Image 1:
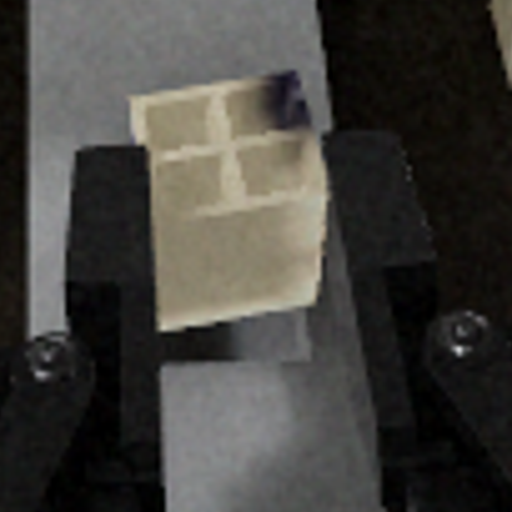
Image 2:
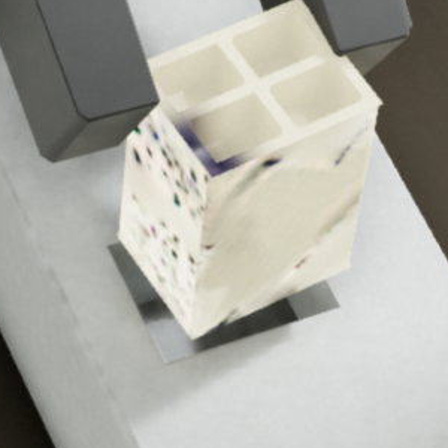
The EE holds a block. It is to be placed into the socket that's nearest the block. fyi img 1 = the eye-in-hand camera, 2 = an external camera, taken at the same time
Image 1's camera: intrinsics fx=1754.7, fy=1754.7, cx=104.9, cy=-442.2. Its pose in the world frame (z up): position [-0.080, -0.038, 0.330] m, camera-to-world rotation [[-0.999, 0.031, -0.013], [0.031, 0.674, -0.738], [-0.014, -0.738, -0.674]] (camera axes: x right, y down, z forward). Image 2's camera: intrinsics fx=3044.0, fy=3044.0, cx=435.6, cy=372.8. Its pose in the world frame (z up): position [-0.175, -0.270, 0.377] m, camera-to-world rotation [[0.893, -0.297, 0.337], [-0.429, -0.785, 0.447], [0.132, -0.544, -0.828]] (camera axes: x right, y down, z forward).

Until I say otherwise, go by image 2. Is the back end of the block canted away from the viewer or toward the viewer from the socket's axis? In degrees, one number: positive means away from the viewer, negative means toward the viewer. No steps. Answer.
1
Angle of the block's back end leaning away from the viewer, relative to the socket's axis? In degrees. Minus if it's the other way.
1
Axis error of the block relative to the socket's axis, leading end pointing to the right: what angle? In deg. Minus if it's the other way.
0
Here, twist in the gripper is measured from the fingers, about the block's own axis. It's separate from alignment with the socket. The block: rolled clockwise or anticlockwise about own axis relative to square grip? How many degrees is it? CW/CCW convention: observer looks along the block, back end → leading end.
Anticlockwise, 9°
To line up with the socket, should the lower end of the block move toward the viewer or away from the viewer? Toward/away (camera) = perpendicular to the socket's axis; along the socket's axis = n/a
Away
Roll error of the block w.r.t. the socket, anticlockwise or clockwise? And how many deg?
Anticlockwise, 8°
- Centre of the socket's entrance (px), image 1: (221, 297)
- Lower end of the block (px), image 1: (223, 255)
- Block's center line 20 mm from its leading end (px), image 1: (227, 165)
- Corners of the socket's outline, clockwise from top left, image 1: (136, 237), (295, 232), (310, 359), (142, 365)
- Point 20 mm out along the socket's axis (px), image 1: (227, 208)
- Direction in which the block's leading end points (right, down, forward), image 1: [0.03, 0.73, 0.69]
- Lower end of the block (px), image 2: (234, 250)
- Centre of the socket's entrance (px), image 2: (223, 276)
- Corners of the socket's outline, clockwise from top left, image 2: (106, 246), (279, 193), (340, 307), (164, 363)
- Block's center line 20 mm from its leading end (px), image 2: (252, 114)
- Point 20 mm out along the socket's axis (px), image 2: (240, 148)
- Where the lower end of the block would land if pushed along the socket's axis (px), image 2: (228, 289)
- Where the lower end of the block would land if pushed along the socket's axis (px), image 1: (221, 283)
